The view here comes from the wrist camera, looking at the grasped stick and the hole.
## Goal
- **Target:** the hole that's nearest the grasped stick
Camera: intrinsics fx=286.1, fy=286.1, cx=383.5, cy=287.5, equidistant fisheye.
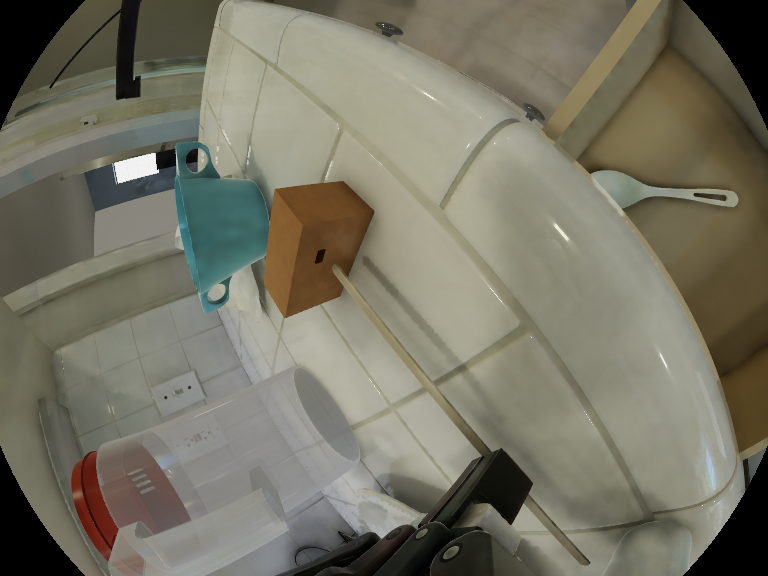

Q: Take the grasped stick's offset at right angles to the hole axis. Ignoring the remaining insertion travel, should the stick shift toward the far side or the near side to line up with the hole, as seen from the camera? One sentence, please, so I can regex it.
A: It should shift toward the near side.
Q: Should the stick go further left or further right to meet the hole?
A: left
